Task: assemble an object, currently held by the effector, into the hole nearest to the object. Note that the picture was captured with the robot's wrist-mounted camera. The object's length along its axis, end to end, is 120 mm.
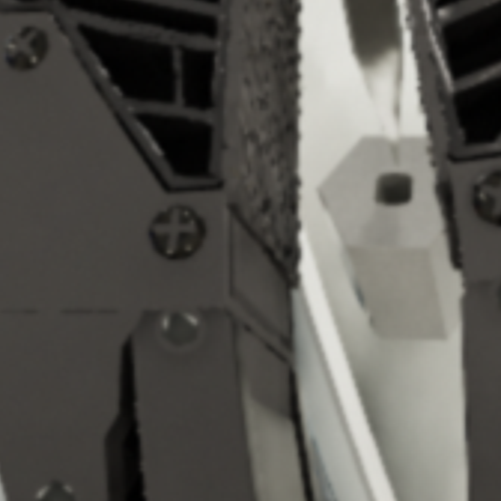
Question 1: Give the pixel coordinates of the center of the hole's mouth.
[393, 188]

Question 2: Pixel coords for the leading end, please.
[396, 153]

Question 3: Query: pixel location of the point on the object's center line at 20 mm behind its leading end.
[386, 95]

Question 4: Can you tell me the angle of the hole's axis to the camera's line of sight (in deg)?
35

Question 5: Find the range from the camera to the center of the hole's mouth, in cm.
19.5 cm

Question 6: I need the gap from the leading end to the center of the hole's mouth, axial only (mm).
9.3

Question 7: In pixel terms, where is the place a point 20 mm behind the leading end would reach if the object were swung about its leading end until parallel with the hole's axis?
[384, 93]

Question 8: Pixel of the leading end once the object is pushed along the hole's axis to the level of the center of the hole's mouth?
[402, 178]

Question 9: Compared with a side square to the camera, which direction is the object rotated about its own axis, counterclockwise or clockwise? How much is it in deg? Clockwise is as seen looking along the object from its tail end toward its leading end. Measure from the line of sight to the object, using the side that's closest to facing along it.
Hard to tell from this view: somewhere between 24 degrees clockwise and 5 degrees counterclockwise. A closer look or another angle would help.

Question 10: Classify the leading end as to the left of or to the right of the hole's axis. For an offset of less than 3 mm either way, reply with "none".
none

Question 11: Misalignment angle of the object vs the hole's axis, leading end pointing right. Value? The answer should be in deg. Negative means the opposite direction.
-1

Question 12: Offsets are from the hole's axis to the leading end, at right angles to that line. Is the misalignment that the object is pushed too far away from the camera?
Yes

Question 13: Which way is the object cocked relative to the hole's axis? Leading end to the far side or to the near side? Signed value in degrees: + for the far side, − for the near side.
2

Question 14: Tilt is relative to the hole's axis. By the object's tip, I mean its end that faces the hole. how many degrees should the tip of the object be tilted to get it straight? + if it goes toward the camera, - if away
+2°
